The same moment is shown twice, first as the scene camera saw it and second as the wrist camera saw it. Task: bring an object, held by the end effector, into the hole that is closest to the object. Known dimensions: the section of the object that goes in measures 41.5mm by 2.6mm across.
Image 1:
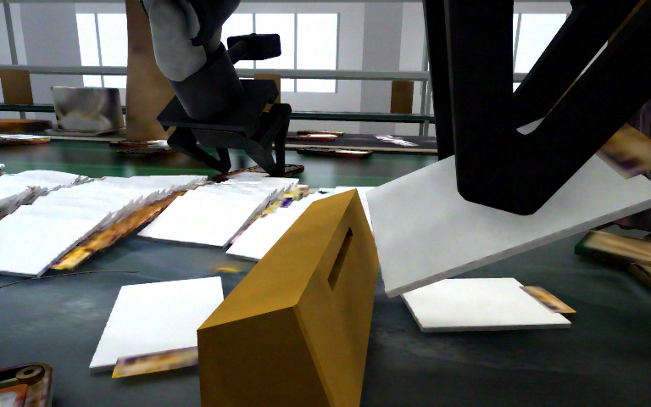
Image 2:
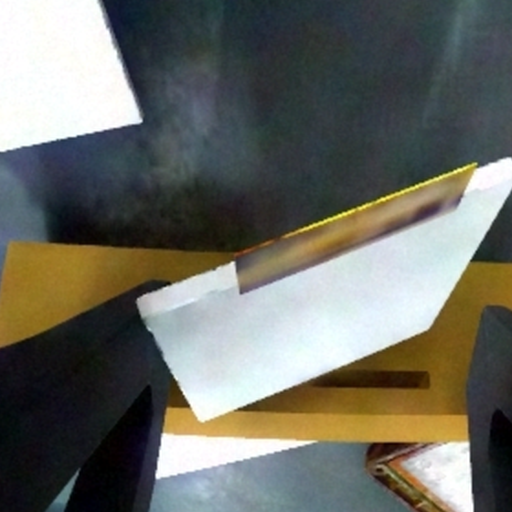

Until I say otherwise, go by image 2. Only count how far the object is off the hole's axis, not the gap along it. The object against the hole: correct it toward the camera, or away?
away
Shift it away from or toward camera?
Away
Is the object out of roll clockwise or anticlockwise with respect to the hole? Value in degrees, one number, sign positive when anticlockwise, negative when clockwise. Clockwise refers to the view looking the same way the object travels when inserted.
+24.3
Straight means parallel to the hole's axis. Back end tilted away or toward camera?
toward
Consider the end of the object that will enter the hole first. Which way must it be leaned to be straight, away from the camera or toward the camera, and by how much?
Toward the camera, 5.6°
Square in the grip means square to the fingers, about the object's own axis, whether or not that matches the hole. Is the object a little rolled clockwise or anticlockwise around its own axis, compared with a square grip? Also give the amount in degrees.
27.0 deg anticlockwise
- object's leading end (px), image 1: (374, 237)
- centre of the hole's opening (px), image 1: (342, 253)
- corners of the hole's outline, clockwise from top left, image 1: (349, 225), (353, 235), (332, 293), (327, 279)
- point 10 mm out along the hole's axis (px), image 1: (377, 243)
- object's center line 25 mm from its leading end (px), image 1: (465, 202)
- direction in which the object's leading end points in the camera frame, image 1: [-0.89, 0.38, 0.25]
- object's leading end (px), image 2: (314, 370)
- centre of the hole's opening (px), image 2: (311, 377)
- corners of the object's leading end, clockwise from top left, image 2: (194, 409), (423, 317), (429, 329), (200, 423)
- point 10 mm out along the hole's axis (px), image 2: (315, 359)
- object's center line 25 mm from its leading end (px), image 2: (324, 329)
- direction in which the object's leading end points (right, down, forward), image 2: [-0.09, 0.44, 0.89]
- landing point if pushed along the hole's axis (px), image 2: (311, 387)
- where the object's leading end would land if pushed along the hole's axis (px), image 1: (340, 247)
